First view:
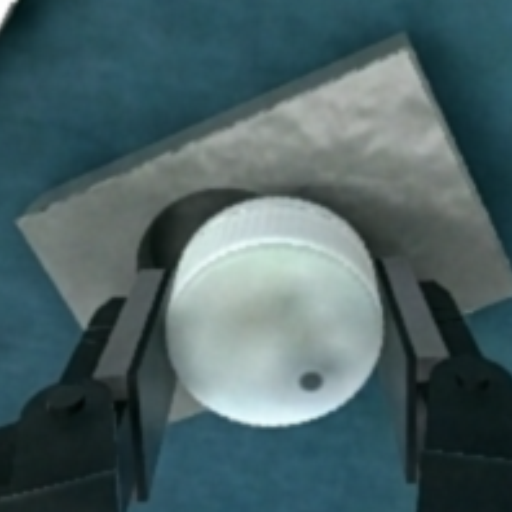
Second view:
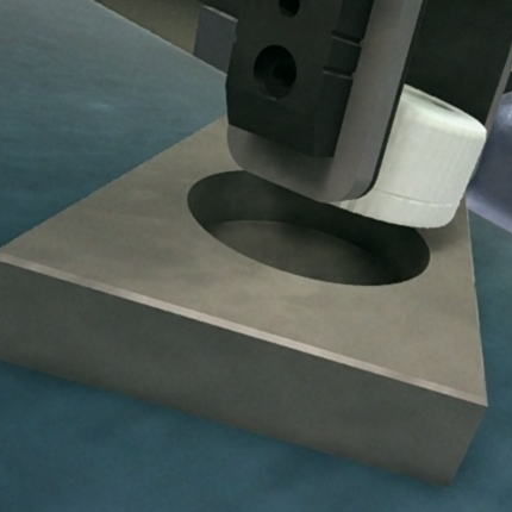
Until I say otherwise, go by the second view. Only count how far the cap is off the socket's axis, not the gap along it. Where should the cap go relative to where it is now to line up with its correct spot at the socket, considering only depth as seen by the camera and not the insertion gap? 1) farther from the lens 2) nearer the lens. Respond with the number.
2
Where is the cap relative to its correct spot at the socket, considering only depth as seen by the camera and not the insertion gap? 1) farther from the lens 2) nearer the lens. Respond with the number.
1
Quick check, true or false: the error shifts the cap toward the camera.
False
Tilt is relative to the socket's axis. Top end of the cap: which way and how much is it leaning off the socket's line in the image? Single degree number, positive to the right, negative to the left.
4°
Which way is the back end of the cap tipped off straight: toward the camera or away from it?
The back end is tipped away from the camera.
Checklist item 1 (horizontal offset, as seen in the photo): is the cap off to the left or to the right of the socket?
Right
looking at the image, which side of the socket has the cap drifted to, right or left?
right
